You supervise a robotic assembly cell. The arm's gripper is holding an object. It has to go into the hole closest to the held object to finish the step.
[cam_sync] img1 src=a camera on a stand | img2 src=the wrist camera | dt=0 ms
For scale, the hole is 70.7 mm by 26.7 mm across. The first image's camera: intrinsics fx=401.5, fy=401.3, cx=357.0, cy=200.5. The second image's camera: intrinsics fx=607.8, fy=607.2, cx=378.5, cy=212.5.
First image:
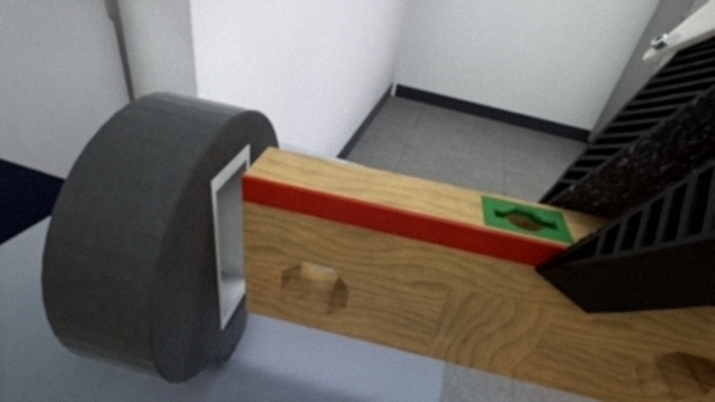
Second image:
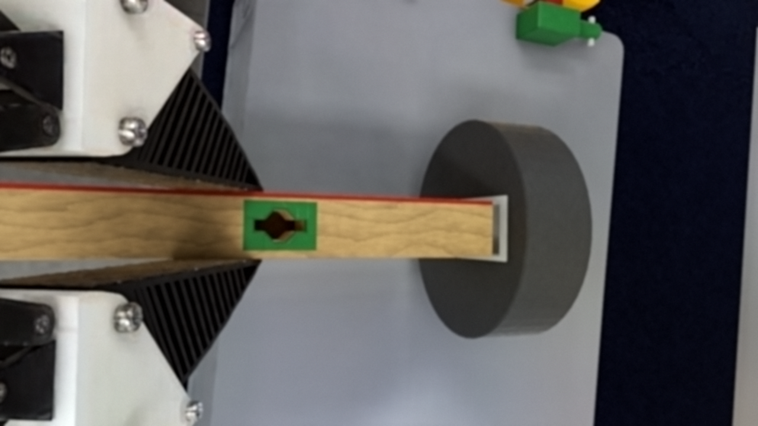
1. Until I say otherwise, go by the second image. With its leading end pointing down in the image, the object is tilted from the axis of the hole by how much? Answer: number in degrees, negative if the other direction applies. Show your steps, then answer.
Leading end at [454, 228]
50 mm back along its center line: [364, 226]
If it were straight, that would be at [363, 226]
The difference has a component of 0.4 px down in the image
At about 2.06 px/mm, that's 0.4 / 2.06 = 0.2 mm
Its rear end leans asin(0.2 / 50) = 0° that way
Answer: 0
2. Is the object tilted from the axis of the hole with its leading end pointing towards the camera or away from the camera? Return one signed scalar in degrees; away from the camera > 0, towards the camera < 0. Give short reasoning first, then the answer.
If it were straight, the object would be seen about 61° from end-on
It's seen about 60° from end-on
Its rear end leans 61 - 60 = 1° towards the camera, so its leading end points away from the camera
Answer: 1
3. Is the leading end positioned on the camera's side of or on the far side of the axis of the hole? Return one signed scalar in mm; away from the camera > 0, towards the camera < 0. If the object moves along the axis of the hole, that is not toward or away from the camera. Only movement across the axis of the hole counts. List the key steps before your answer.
The second image: leading end at [454, 228], hole at [462, 228]
The first image: leading end at [256, 233], hole at [234, 243]
Let g be the gap along the axis, d the offset away from the second image's camera, and s the offset downward in the second image
s ≈ -0.1 mm
In the second image it looks 4.3 mm out along the axis: 0.87 g + 0.5 d = 4.3
In the first image it looks -6.2 mm across the axis (down is positive): 0.72 d - 0.69 s = -6.2
Solving: g = 9.9 mm, d = -8.7 mm
Answer: -8.7
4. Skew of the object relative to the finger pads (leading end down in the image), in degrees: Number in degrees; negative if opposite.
0
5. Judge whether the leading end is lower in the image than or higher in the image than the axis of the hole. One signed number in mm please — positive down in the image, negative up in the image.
-0.1
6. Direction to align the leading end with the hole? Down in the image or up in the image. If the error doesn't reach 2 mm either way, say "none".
none
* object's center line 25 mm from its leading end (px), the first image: [313, 246]
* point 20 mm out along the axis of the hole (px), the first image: [278, 254]
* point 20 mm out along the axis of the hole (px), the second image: [429, 227]
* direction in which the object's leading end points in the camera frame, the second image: [0.92, 0.02, 0.40]
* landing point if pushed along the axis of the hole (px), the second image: [471, 228]
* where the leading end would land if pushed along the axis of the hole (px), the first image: [234, 227]
